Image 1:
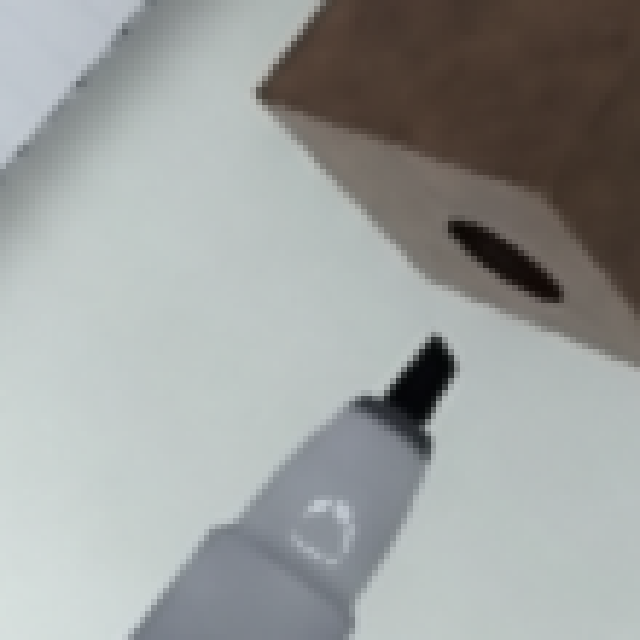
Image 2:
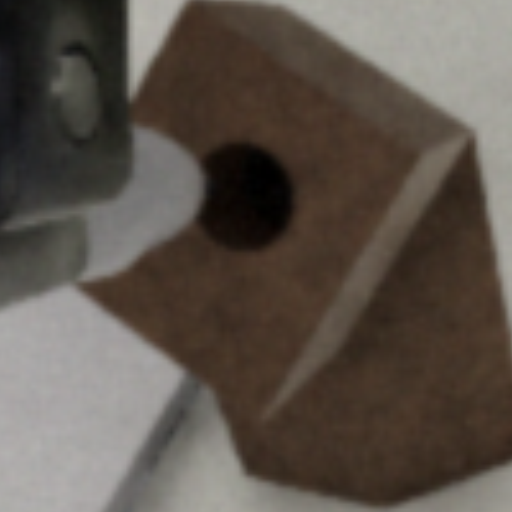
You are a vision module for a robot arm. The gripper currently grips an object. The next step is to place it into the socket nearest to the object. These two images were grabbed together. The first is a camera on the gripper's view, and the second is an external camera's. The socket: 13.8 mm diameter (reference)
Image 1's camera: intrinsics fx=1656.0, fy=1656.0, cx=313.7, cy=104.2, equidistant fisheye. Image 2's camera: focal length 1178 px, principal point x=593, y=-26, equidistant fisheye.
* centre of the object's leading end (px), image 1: x=448, y=348
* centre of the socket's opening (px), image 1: x=505, y=261
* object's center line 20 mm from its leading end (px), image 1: x=328, y=516
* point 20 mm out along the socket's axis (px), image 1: x=390, y=425
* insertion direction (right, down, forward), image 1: [0.58, -0.78, 0.25]
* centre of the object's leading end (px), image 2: x=203, y=183
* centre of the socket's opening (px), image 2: x=241, y=197
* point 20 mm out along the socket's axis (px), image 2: x=176, y=220
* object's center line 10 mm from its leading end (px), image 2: x=165, y=186
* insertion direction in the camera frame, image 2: [0.06, 0.05, 1.00]
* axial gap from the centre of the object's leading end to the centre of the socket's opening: 11 mm
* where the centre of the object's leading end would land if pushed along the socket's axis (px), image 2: x=236, y=173
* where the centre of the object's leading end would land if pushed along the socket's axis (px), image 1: x=511, y=256
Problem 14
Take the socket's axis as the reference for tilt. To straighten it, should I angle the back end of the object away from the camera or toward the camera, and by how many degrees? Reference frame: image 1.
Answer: Away from the camera, 5 degrees
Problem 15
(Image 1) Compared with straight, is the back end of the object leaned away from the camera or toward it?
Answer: Toward the camera
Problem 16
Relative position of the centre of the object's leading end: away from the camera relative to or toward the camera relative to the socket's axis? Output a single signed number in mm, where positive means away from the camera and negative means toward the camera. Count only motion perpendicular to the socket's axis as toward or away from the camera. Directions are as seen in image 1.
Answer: -3
